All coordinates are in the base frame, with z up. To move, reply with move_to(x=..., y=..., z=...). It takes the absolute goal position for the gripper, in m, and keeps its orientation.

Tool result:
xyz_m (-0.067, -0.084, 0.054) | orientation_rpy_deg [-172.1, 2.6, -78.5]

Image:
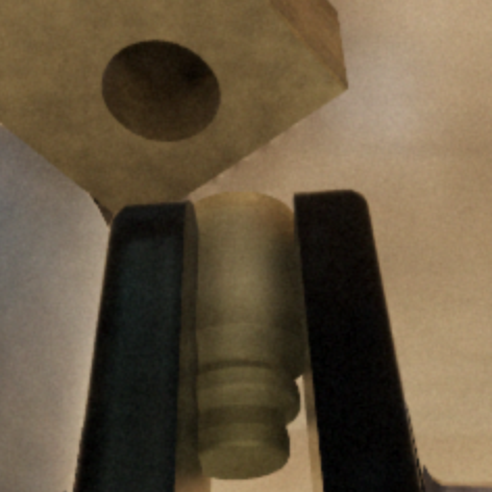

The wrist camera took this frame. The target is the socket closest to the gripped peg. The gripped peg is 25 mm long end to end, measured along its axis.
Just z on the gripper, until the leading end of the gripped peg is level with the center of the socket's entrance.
move_to(x=-0.067, y=-0.084, z=0.029)
